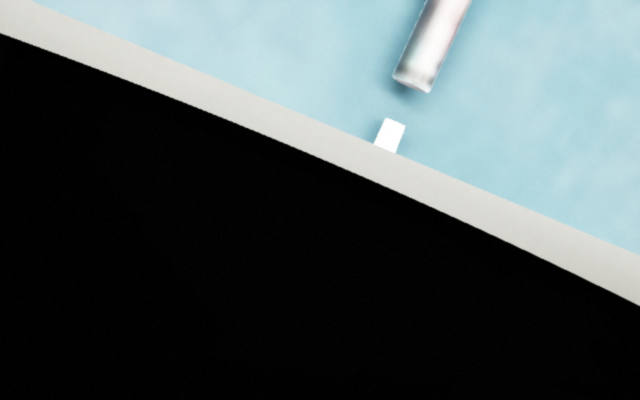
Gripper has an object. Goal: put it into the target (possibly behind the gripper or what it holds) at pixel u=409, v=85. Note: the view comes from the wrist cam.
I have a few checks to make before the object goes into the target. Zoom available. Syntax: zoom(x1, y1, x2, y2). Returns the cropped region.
zoom(360, 70, 460, 170)
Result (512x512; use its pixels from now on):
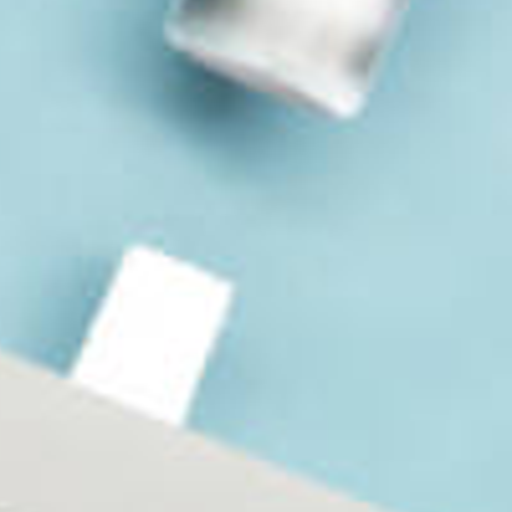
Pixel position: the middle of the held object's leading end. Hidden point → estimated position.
(181, 266)
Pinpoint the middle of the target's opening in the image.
(255, 79)
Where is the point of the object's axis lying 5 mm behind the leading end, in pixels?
(145, 352)
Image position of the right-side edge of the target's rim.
(336, 115)
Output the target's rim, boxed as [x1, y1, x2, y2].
[176, 42, 336, 115]
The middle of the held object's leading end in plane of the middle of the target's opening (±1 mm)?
no
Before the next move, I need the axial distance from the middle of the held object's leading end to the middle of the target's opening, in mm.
10 mm
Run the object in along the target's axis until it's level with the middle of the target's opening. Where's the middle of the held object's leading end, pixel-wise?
(264, 87)
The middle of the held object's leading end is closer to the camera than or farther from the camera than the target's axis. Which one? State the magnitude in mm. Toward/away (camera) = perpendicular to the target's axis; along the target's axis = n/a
Can't tell exactly from this view: probably between 0 mm and 13 mm farther. A closer look or another angle would help.
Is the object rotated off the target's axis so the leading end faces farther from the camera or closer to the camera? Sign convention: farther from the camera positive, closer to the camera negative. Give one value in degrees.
2
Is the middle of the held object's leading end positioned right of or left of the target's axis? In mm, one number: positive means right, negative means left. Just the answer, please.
1
